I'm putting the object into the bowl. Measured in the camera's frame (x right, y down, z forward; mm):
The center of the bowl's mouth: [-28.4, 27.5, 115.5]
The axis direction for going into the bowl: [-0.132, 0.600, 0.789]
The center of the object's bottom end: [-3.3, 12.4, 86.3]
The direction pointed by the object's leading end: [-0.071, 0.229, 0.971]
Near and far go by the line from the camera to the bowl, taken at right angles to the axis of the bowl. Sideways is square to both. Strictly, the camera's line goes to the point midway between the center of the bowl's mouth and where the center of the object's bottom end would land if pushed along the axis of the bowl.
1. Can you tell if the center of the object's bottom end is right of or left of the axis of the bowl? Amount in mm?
20.1 mm right
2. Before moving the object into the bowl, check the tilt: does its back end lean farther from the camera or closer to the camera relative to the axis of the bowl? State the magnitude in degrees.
24 degrees closer
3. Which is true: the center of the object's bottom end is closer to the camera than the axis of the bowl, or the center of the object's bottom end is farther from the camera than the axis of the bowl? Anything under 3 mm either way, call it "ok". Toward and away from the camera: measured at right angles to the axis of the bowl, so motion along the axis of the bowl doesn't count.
Closer
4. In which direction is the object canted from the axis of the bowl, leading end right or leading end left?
Right
